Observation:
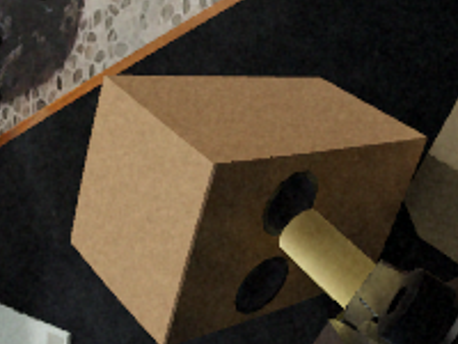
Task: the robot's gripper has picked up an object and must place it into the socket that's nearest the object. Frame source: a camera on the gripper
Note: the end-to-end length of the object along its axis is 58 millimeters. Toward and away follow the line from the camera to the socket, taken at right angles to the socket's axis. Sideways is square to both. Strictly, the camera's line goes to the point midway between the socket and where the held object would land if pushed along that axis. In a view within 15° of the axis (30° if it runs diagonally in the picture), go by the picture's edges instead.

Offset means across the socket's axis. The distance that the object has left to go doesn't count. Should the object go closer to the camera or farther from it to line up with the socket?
Closer
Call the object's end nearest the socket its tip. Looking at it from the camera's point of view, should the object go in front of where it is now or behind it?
front
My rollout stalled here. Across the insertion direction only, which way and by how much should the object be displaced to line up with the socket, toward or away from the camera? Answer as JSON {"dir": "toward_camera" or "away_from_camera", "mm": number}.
{"dir": "toward_camera", "mm": 4}
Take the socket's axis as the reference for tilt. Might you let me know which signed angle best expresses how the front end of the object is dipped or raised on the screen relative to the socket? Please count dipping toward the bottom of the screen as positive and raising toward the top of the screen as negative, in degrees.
-6°
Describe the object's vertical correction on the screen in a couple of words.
Move it up
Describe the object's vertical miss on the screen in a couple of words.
Too far down
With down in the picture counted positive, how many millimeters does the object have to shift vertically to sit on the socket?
-4 mm
